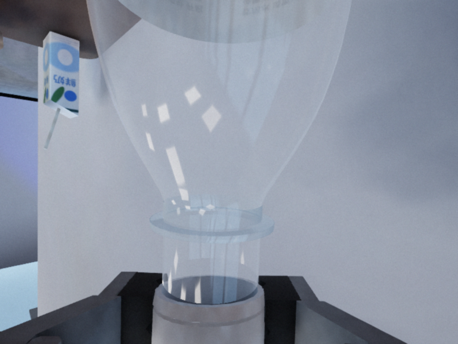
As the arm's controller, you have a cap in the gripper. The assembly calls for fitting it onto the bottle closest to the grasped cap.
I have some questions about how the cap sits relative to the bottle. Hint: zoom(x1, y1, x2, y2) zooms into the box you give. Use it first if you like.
zoom(110, 94, 360, 344)
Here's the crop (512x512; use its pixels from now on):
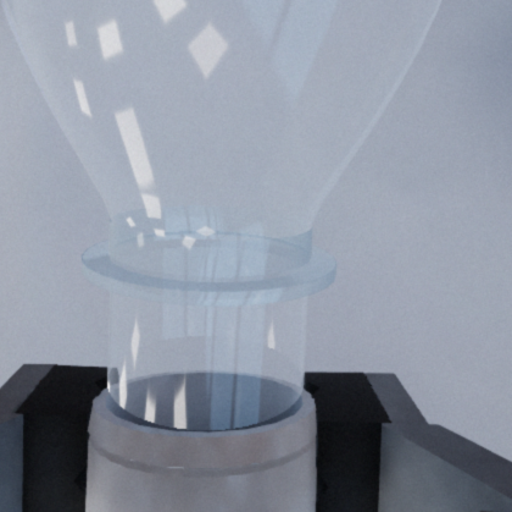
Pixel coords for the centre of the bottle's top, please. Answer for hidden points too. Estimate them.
(210, 268)
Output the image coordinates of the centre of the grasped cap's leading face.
(205, 396)
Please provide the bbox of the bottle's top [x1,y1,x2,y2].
[82, 241, 334, 310]
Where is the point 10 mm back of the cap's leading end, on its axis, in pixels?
(203, 474)
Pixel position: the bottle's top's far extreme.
(211, 241)
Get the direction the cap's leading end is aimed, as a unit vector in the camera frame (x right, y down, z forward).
[0.02, -0.98, 0.17]
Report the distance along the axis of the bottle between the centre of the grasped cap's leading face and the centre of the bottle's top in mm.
19 mm
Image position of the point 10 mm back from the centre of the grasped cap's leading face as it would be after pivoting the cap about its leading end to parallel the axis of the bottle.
(203, 465)
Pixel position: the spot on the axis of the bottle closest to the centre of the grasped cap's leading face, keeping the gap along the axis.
(205, 406)
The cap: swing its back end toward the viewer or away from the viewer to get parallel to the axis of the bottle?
Away
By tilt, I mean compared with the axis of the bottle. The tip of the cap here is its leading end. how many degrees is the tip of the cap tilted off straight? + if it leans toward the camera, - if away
-13°
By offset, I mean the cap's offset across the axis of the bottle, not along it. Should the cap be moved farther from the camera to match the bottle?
No
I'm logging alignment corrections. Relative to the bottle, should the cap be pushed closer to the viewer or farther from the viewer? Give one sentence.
It should be pushed closer to the viewer.
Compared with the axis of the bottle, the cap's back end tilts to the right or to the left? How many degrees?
0 degrees
